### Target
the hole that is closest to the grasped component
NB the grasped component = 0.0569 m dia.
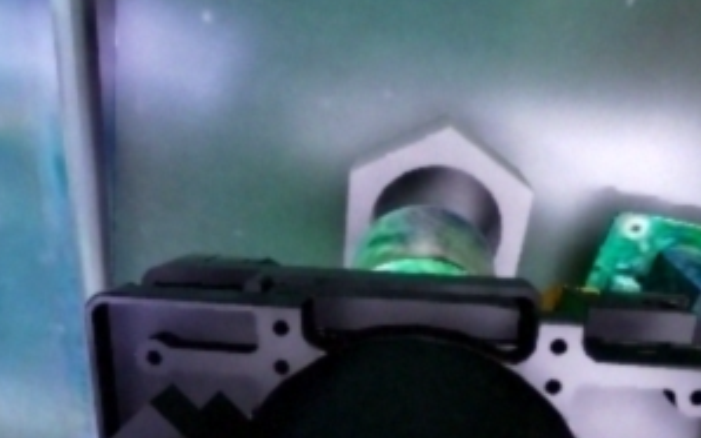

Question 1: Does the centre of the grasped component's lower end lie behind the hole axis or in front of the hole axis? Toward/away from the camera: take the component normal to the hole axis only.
Behind
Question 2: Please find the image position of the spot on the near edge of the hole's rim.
(434, 165)
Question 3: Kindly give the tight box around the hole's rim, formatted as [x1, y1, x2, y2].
[367, 165, 502, 293]
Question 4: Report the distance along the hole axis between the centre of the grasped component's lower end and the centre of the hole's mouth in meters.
Hard to tell from this far: roughly 0.021 to 0.044 m. A closer look would help.
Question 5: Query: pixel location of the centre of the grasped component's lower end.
(422, 272)
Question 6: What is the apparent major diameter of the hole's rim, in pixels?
134 px
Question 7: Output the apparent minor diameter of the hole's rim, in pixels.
127 px
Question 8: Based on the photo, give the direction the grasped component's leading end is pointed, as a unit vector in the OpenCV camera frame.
[0.11, -0.48, 0.87]
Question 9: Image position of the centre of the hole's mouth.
(434, 233)
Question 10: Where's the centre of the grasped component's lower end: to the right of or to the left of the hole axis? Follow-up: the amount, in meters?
Left, 0.005 m
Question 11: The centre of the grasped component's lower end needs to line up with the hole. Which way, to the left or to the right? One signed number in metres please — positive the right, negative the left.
+0.005
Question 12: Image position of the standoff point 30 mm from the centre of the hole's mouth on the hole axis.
(434, 259)
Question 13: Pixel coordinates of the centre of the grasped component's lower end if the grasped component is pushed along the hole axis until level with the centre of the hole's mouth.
(422, 249)
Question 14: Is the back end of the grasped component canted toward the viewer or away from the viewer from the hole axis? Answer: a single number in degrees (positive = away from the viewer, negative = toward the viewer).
+1.0
